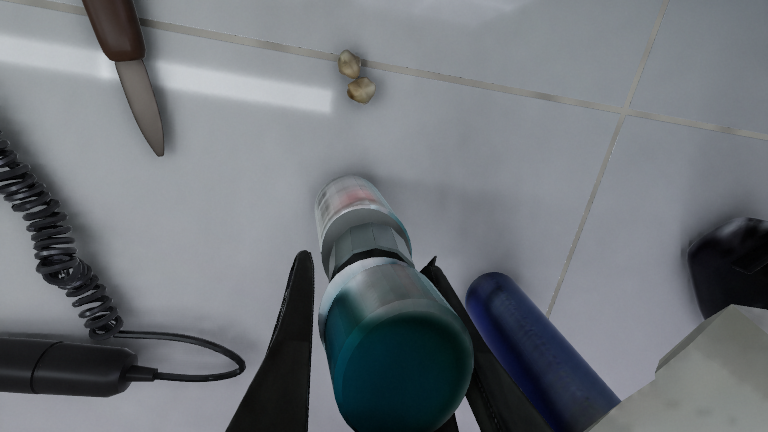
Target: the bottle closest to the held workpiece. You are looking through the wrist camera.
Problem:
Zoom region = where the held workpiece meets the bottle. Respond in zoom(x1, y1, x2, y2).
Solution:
zoom(230, 130, 510, 410)
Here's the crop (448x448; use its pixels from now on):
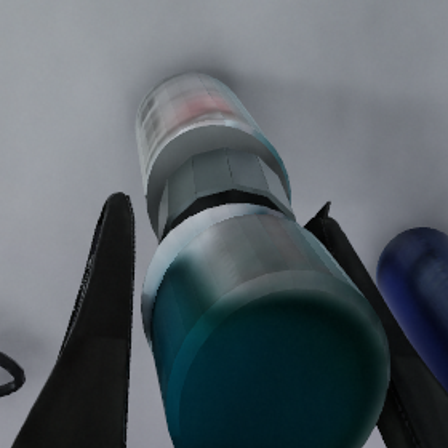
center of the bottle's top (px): (231, 249)
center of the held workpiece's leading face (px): (237, 310)
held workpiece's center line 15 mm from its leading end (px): (256, 366)
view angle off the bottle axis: 32°
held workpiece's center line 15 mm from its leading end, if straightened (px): (247, 371)
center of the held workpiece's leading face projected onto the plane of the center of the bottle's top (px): (227, 253)
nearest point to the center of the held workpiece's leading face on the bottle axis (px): (241, 306)

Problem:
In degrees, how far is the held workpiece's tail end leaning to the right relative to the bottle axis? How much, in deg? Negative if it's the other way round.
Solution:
6

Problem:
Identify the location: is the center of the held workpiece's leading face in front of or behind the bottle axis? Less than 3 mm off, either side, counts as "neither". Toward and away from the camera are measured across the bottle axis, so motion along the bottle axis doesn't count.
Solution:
neither

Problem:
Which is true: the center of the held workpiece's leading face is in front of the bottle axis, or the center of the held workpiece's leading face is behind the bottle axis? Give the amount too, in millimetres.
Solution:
1 mm behind

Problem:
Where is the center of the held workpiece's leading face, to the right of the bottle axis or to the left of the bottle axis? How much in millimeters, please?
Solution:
1 mm left

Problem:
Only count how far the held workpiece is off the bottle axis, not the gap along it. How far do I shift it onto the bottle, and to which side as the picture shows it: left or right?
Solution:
1 mm to the right
